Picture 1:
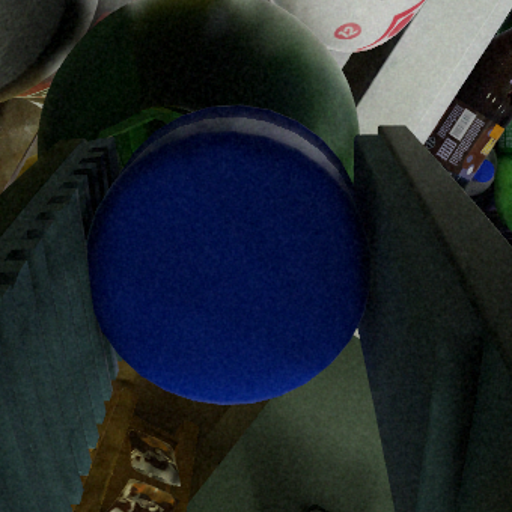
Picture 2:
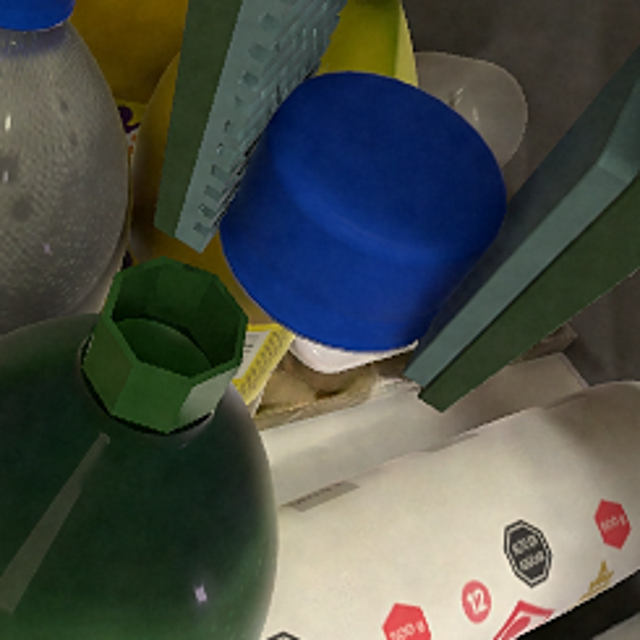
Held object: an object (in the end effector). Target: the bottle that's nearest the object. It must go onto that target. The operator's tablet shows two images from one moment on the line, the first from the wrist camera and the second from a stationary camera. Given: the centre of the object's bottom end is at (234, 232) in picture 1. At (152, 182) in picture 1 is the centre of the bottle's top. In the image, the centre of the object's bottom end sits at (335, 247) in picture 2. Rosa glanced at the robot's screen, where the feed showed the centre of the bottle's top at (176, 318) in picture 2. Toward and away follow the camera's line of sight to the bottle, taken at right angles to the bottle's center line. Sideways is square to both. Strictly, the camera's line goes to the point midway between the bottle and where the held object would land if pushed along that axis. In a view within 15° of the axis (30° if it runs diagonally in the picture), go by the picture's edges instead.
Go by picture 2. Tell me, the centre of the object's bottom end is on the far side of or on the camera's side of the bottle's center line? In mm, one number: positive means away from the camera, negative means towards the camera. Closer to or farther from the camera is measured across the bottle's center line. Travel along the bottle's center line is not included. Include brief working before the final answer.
Leading end at (335, 247), bottle at (176, 318)
Gap along the axis ≈ 34.4 mm
Pushed straight on, it lands at (247, 384)
Its miss has a component of 22.2 px towards the camera
Scale that way ≈ 4.97 px/mm
Offset = 22.2 / 4.97 = 4.5 mm
Answer: -4.5
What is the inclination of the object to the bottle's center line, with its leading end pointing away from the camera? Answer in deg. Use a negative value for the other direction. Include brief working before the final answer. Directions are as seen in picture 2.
Leading end at (335, 247)
10 mm back along its center line: (365, 198)
If it were straight, that would be at (368, 195)
The difference has a component of 4.1 px towards the camera
At about 5.15 px/mm, that's 4.1 / 5.15 = 0.8 mm
Its back end leans asin(0.8 / 10) = 5° that way, so its leading end points away from the camera
Answer: 5
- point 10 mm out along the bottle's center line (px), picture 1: (143, 189)
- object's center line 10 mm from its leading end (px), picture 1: (229, 256)
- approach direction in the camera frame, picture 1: [-0.04, -0.31, 0.95]
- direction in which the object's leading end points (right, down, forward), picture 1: [-0.03, -0.39, 0.92]
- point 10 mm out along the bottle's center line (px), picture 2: (194, 281)
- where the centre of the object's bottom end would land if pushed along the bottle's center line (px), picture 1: (241, 194)
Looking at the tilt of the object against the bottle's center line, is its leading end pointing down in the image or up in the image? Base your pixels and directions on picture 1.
up
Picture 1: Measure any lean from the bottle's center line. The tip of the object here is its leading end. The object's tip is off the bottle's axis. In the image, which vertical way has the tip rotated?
Up
